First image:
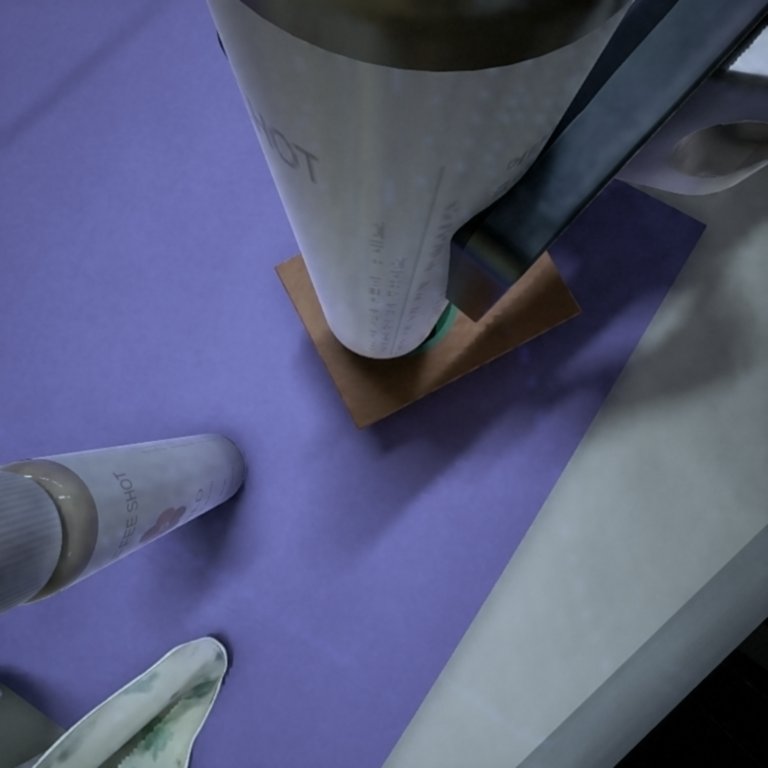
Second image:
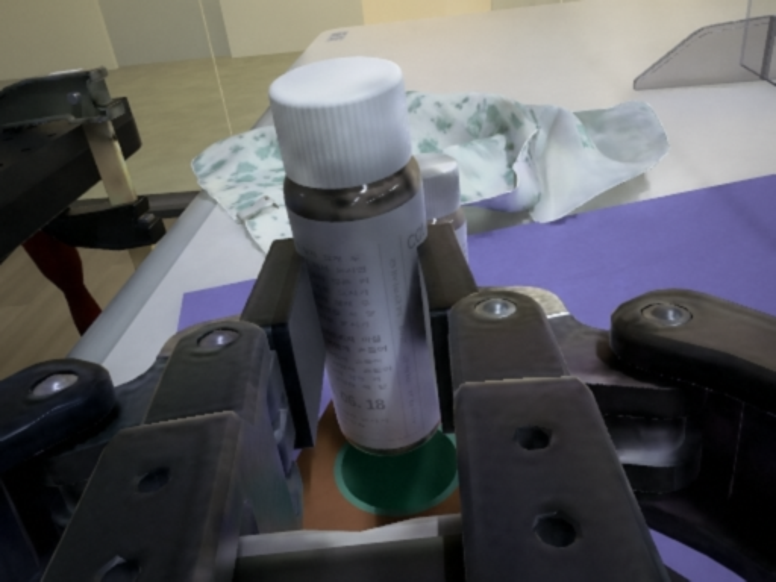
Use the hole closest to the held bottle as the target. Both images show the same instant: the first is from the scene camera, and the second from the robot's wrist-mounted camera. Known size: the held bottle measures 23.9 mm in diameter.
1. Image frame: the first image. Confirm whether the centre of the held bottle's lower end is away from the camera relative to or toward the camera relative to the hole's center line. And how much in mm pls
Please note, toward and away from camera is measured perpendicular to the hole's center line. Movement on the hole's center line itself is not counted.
toward, 4.9 mm
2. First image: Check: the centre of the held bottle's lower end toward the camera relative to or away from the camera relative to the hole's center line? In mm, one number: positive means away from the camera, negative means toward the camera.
-4.9
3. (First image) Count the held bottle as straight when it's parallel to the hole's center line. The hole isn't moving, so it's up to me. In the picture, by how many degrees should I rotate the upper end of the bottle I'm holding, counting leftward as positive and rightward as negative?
5°
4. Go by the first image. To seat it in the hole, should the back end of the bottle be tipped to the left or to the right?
left
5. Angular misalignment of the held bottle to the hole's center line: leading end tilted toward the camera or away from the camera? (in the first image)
toward
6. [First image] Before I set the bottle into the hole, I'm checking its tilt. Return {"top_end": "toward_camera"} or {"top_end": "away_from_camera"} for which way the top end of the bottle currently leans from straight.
{"top_end": "away_from_camera"}
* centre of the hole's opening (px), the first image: [397, 296]
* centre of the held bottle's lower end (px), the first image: [380, 308]
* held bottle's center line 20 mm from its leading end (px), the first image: [385, 263]
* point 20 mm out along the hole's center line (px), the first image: [397, 261]
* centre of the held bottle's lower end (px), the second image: [391, 417]
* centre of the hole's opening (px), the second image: [399, 461]
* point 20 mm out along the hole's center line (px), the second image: [389, 393]
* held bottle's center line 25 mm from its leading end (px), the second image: [377, 335]
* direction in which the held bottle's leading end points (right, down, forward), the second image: [0.12, 0.79, 0.60]
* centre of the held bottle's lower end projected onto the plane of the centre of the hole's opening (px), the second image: [394, 442]
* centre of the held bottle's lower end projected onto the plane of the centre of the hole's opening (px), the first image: [382, 317]
